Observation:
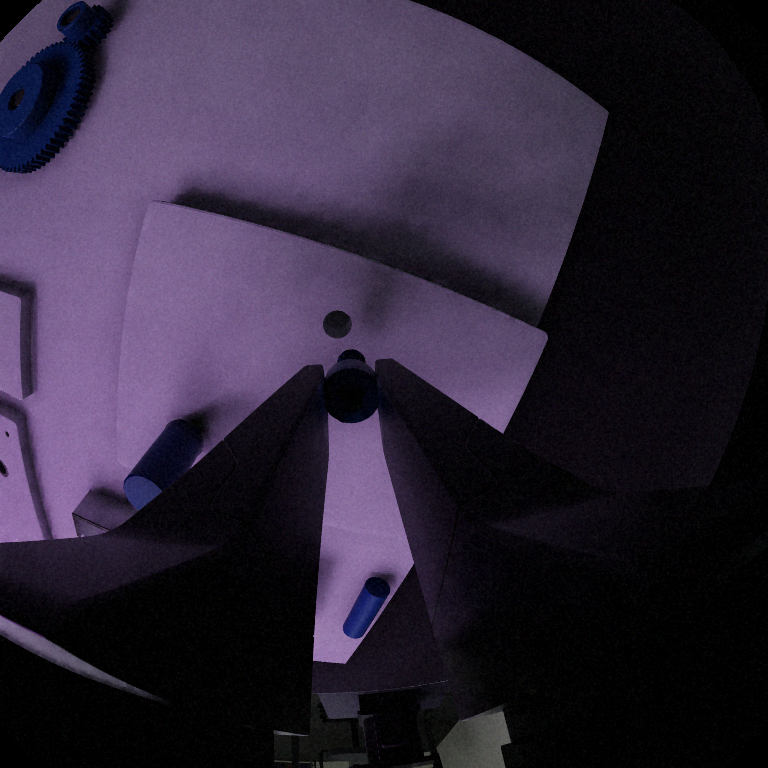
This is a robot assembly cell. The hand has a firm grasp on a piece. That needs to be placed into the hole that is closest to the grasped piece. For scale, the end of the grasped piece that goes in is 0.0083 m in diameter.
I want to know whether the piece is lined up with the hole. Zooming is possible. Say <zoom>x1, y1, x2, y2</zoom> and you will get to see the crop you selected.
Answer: <zoom>270, 290, 420, 440</zoom>
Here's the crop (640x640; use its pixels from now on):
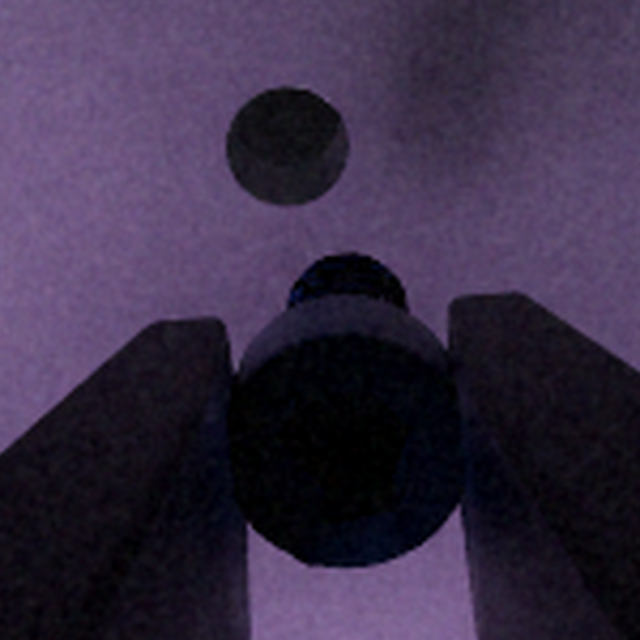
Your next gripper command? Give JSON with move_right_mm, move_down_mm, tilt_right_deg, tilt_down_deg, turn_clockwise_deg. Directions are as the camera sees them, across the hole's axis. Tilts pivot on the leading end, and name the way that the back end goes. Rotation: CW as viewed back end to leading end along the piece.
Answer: {"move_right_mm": -3.7, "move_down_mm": -8.9, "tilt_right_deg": 3, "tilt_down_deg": 3, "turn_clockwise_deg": 0}
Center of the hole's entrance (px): (288, 147)
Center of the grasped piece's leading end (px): (347, 309)
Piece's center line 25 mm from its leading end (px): (341, 430)
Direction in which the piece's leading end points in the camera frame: [-0.07, -0.31, 0.95]
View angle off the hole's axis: 11°
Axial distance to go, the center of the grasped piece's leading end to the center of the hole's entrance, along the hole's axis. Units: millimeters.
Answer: Hard to tell when looking along the axis: roughly 6 to 18 mm. A look from the side would settle it.
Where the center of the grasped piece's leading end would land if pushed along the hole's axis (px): (340, 258)
